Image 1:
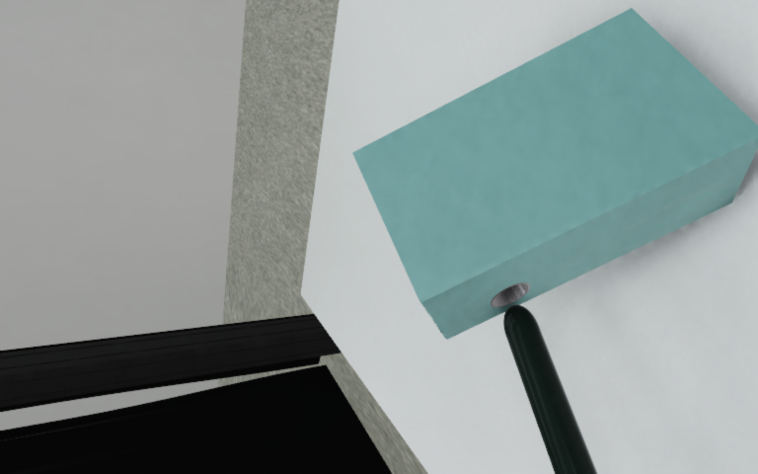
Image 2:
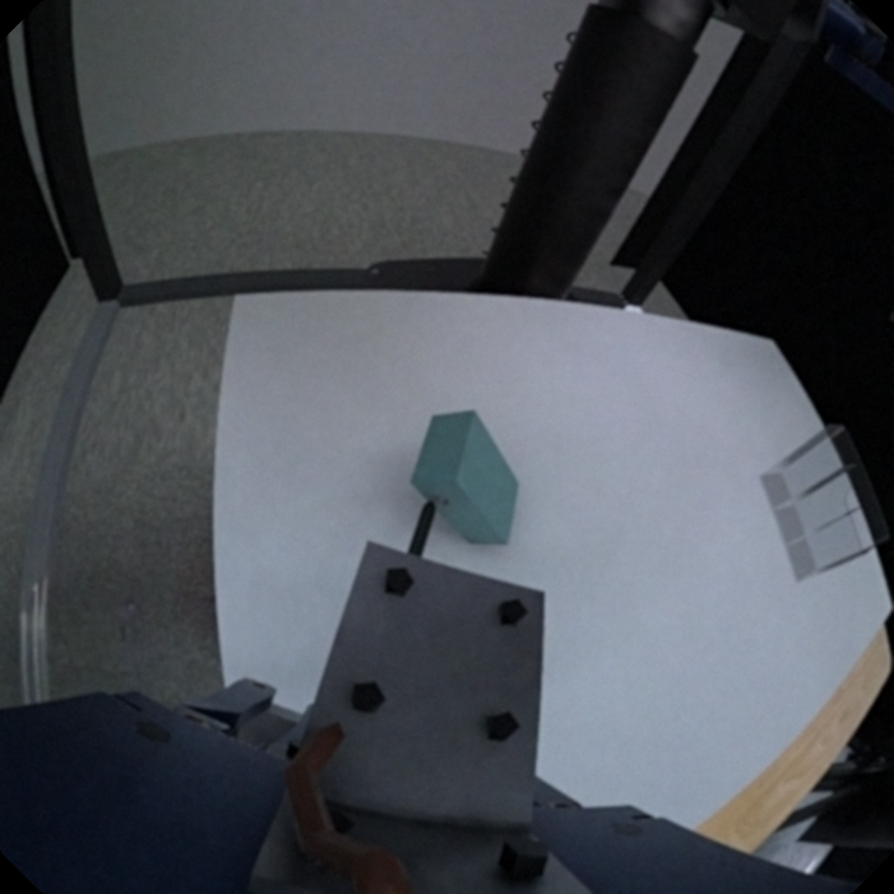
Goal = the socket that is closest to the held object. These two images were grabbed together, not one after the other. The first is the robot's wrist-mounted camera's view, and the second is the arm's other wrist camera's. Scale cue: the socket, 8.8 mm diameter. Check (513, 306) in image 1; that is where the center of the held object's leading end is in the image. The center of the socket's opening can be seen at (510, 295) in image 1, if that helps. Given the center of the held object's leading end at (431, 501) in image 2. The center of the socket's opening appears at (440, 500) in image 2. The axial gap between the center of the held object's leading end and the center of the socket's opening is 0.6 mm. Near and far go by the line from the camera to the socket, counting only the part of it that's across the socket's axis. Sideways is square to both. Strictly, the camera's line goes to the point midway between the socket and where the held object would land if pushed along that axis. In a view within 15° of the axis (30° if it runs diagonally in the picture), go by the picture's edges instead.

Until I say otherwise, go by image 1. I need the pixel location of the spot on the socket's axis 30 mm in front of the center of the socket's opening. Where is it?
(582, 423)

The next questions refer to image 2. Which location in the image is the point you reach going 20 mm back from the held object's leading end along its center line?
(421, 533)

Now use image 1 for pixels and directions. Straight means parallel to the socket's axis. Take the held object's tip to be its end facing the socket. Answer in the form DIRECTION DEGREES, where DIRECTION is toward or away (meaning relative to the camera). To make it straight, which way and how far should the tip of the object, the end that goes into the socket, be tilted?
toward 5

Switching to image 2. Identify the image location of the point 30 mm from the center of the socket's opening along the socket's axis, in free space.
(425, 554)

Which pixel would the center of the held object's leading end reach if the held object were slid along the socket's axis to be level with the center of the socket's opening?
(431, 500)

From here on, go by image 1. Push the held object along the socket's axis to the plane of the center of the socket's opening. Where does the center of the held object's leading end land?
(511, 303)

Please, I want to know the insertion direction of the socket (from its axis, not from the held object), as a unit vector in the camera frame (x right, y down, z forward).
[-0.34, -0.77, 0.54]

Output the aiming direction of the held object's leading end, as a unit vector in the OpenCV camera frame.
[-0.19, -0.79, 0.58]

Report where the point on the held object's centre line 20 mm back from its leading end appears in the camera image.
(544, 388)

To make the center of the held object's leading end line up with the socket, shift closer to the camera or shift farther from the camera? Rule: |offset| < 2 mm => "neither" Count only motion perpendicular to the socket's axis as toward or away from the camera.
closer

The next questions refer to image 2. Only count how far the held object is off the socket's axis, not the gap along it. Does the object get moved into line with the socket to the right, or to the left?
right

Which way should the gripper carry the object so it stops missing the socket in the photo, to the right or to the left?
It should carry it to the right.
